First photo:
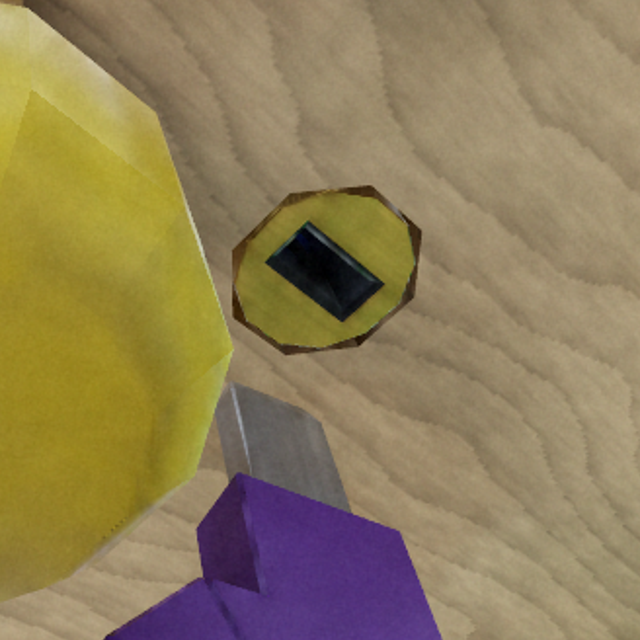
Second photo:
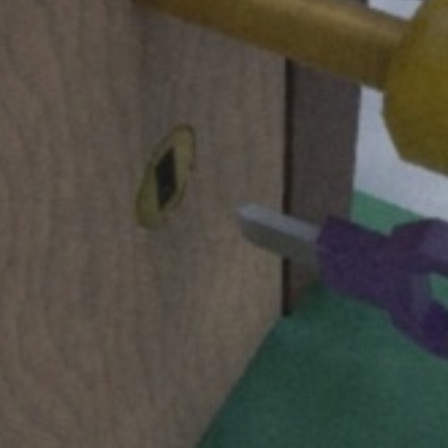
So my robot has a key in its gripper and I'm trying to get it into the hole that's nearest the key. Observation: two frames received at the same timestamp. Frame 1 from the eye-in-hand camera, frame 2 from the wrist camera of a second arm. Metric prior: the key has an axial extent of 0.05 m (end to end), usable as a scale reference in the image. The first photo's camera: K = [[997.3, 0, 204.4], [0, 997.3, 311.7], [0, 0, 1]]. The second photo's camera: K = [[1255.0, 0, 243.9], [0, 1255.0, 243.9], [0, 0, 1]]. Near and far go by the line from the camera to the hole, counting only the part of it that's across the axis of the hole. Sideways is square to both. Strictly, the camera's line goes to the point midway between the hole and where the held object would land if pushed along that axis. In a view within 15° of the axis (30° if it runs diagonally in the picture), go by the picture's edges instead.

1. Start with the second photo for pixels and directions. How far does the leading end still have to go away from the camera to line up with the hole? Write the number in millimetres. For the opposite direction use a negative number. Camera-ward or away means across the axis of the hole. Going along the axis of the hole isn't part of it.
+10.1
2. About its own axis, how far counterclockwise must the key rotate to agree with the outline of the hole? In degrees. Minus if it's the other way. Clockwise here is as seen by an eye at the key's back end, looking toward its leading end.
-15
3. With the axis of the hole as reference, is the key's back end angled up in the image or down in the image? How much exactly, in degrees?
Up, 3 degrees
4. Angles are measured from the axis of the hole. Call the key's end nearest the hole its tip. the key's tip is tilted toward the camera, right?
no
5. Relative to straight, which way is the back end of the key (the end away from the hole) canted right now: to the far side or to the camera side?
Camera side
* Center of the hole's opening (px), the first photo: (324, 274)
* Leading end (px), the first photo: (263, 400)
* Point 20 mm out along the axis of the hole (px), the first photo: (388, 403)
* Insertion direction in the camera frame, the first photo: [-0.17, -0.57, 0.81]
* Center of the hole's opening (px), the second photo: (165, 179)
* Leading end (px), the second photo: (238, 219)
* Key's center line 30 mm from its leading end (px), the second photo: (416, 284)
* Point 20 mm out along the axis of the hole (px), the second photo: (271, 223)
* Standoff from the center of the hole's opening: 17.8 mm
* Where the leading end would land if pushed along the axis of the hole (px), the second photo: (141, 178)
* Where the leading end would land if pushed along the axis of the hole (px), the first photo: (224, 284)
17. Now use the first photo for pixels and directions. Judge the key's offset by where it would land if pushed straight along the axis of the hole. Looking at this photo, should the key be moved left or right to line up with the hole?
It should be moved right.
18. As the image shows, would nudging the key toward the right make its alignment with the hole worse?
No
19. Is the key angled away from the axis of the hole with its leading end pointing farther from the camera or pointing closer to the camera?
Farther
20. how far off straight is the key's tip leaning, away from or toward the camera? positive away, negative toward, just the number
+4°
